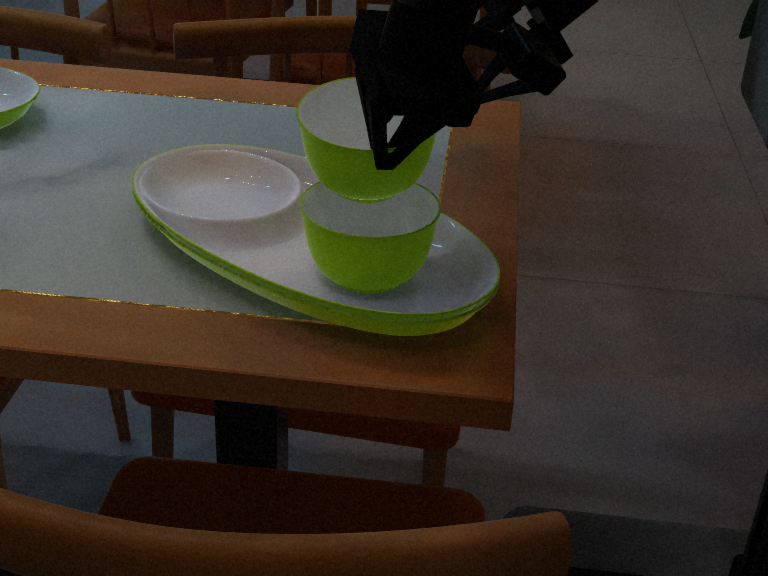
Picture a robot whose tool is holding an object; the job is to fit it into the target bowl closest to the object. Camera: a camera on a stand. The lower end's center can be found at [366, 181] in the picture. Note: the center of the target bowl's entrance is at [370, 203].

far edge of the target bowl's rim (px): [371, 174]
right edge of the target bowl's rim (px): [438, 206]
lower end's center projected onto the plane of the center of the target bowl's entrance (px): [366, 187]
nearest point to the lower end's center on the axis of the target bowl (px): [370, 198]
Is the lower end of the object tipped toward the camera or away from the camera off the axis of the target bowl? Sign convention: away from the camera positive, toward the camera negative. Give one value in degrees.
8
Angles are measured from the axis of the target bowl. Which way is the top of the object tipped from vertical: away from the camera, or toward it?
toward
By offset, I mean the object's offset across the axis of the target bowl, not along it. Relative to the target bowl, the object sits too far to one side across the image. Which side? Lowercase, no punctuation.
left
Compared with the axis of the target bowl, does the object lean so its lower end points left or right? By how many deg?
0°
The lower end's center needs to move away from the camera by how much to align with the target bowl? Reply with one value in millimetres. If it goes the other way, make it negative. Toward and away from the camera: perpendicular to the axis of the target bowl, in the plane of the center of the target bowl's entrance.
-29
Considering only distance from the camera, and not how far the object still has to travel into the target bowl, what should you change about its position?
Move it closer to the camera
